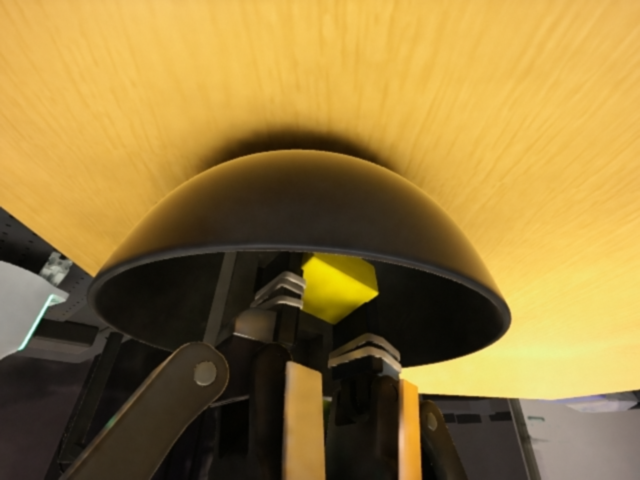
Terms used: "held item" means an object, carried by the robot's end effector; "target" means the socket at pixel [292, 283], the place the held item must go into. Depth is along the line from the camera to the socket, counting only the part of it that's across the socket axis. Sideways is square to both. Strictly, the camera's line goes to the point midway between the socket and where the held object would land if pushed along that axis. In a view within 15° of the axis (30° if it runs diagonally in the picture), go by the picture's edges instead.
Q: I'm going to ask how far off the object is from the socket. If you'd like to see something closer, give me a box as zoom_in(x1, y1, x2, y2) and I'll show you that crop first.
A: zoom_in(190, 210, 390, 410)
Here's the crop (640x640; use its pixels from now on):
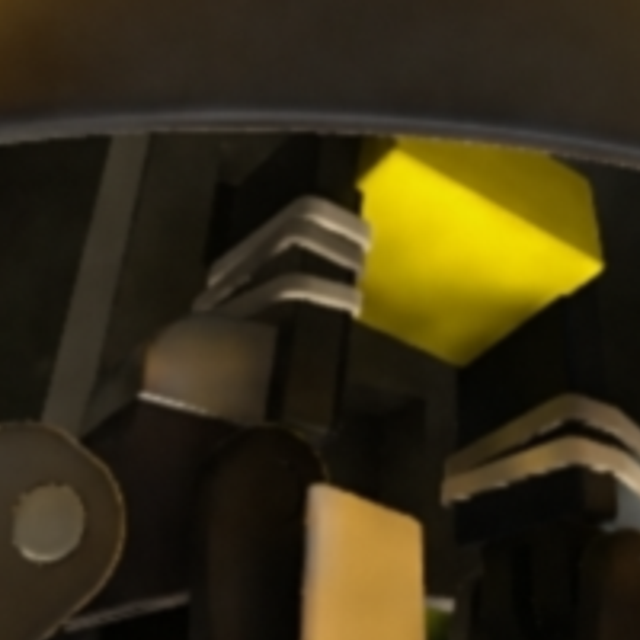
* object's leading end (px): x=370, y=279
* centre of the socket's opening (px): x=328, y=234
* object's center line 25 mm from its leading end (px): x=490, y=179
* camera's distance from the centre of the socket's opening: 15.0 cm
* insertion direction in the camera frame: [-0.52, 0.44, 0.73]
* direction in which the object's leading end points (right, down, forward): [-0.61, 0.59, 0.53]
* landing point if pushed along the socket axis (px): x=321, y=310
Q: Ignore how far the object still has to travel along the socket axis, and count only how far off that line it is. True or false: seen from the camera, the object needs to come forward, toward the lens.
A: False
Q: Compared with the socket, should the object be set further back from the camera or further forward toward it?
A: Further back
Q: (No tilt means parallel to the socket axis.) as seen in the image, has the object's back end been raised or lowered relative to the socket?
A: it's been raised.
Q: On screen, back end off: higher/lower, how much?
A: Higher, 5°
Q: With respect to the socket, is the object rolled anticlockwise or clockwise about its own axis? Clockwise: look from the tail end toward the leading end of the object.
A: clockwise
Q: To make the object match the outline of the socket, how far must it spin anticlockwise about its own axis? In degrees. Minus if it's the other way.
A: 7
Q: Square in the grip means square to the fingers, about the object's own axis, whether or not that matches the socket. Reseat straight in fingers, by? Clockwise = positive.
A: -5°
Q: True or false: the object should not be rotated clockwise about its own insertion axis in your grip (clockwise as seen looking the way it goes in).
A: True
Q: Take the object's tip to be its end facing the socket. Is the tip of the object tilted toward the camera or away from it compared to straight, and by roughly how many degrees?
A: Toward the camera, 15°
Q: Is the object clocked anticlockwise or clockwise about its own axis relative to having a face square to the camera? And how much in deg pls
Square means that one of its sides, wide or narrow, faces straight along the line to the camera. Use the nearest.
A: anticlockwise, 36°
